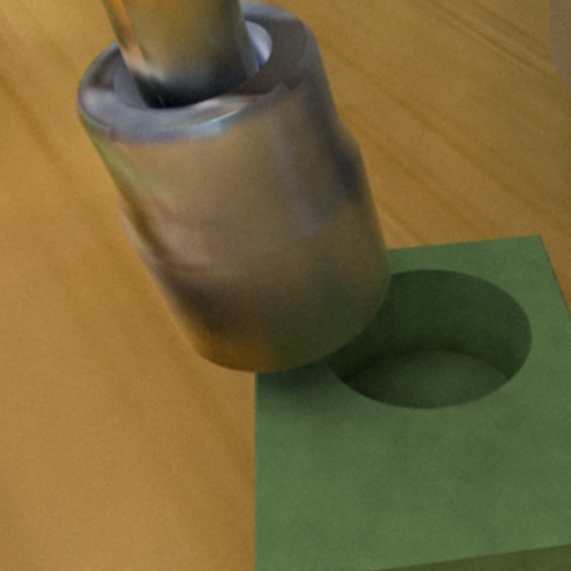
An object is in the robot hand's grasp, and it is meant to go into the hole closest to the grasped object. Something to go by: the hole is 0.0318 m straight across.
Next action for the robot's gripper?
Tilt the object's rear end 9° right and 5° farther from the camera, pivoting on its leading end. Move the object 19.8 mm right and 2.1 mm farther from the camera. Then guide it straight in.
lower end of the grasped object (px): (285, 291)
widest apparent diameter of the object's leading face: 221 px
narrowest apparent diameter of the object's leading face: 145 px
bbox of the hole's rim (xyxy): [322, 269, 531, 408]
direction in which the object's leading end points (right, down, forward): [0.15, 0.65, 0.74]
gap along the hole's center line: 12.1 mm
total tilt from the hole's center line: 10°
